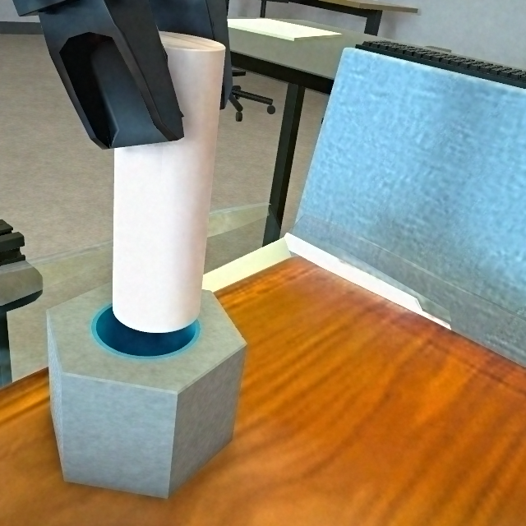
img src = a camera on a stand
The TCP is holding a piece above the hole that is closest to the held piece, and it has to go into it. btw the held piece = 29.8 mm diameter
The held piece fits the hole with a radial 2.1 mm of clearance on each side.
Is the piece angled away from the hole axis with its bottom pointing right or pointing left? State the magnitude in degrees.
0 degrees
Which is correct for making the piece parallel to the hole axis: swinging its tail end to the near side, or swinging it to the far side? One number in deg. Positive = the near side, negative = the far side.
0
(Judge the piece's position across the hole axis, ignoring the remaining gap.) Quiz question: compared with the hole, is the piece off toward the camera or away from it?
Away from it
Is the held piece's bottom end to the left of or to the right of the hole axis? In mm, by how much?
3.0 mm right
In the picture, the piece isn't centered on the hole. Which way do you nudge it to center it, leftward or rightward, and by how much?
Leftward, 3.0 mm
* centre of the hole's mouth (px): (146, 325)
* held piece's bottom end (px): (156, 308)
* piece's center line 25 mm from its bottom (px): (160, 244)
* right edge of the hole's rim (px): (195, 327)
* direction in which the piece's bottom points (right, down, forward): [-0.13, 0.87, 0.47]
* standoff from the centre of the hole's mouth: 5.8 mm
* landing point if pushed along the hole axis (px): (155, 322)
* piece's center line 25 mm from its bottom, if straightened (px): (160, 244)
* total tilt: 0 degrees
